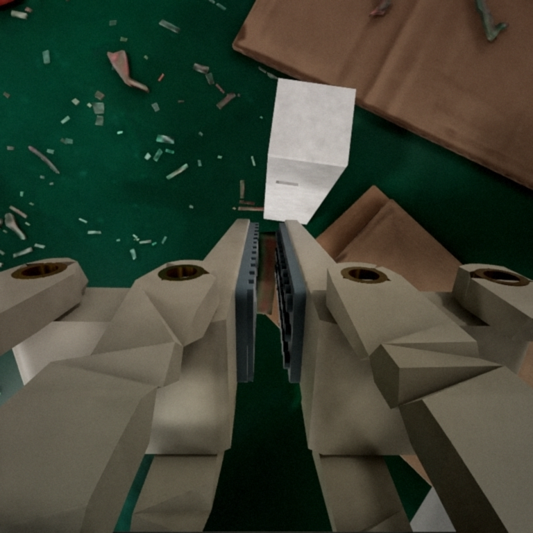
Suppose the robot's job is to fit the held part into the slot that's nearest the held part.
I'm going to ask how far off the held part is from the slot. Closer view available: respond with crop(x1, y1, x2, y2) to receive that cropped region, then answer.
crop(180, 100, 370, 290)
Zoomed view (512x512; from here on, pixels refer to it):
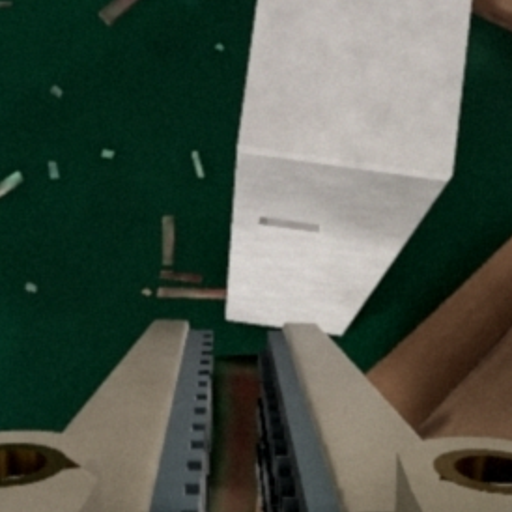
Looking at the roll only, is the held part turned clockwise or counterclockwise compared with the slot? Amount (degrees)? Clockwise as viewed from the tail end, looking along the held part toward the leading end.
Counterclockwise, 3°
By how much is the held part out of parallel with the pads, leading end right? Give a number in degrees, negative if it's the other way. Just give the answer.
6
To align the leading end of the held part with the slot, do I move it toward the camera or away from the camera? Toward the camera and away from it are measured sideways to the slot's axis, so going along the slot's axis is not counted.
Away
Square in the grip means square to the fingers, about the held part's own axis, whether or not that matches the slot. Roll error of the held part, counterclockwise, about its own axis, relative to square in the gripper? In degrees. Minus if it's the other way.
3
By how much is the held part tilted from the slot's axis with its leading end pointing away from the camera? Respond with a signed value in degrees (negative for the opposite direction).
0
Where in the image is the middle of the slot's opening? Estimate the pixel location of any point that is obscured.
(290, 224)
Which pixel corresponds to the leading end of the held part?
(245, 351)
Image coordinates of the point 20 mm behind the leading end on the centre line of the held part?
(228, 501)
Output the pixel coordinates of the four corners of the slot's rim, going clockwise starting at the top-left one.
(259, 216), (322, 225), (319, 232), (258, 224)
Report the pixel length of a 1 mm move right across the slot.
7.2
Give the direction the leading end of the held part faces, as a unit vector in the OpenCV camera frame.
[0.11, -0.99, 0.10]
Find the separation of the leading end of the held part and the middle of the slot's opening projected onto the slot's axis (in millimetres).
19.1 mm
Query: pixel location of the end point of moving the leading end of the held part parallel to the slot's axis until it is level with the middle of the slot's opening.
(264, 212)
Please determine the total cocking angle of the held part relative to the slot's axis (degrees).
1°
